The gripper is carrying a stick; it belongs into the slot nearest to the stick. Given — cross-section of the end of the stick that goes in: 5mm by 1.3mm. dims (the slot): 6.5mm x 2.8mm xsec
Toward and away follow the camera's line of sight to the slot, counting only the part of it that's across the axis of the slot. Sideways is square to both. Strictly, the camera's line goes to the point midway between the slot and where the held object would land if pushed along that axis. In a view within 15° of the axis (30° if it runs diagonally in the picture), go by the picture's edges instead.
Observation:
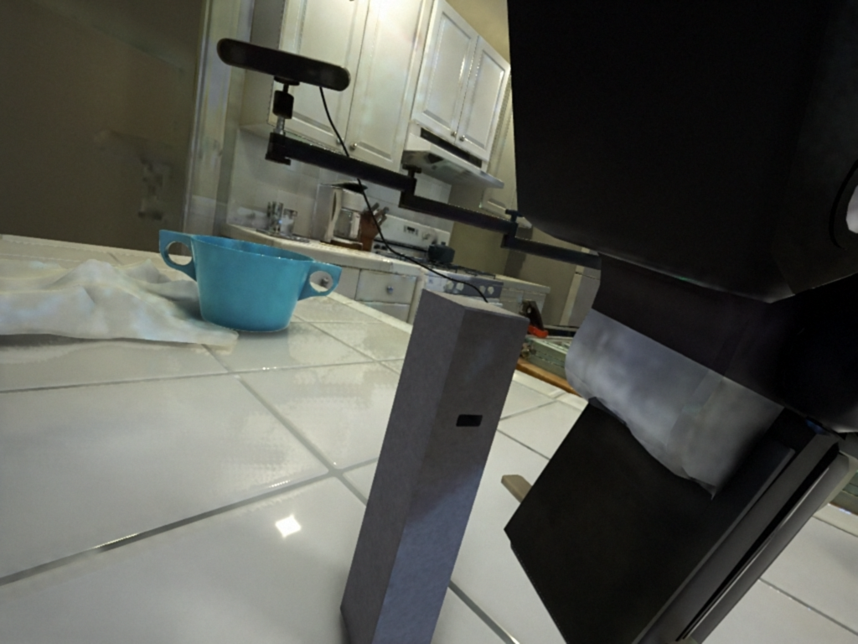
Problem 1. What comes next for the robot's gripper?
Swing the stick's back end 6° away from the camera, pivoting on its leading end. Shift the stick 3.0 mm up in the image and 5.0 mm towards the camera. Then guide it straight in.
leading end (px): (509, 477)
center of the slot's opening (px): (469, 420)
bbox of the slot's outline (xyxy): [455, 414, 483, 426]
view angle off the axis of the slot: 45°
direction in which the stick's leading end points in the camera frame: [-0.39, -0.21, 0.90]
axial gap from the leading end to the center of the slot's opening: 12.5 mm
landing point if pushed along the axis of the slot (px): (472, 442)
